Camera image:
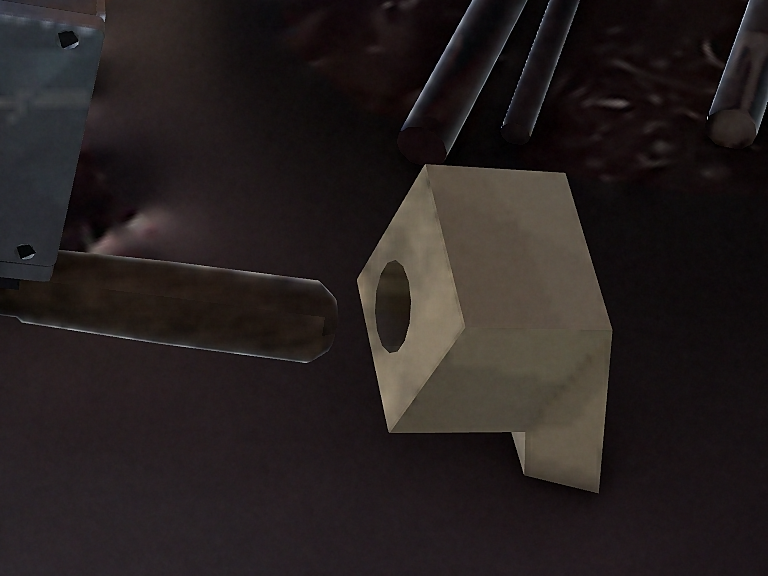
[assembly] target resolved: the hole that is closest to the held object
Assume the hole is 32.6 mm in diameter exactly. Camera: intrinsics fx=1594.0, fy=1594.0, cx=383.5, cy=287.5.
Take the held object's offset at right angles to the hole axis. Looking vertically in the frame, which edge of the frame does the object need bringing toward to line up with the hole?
The top edge

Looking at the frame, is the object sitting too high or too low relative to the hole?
Too low

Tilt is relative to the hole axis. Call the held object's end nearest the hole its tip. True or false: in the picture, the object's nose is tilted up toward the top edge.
False

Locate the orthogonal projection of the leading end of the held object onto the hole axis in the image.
(340, 305)

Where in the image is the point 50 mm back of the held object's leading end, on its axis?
(188, 305)

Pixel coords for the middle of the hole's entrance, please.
(392, 306)

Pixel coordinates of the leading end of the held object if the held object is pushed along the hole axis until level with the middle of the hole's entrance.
(380, 324)

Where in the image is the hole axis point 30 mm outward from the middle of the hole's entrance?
(311, 304)

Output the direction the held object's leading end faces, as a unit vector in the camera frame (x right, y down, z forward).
[0.94, 0.13, 0.32]

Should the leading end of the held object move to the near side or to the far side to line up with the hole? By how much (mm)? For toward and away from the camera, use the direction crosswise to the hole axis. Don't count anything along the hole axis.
Near side, 10.7 mm

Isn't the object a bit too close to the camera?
No

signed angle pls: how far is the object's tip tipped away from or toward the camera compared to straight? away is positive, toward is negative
-3.5°

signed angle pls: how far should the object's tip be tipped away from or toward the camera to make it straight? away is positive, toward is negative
+3.5°

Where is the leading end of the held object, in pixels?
(328, 323)
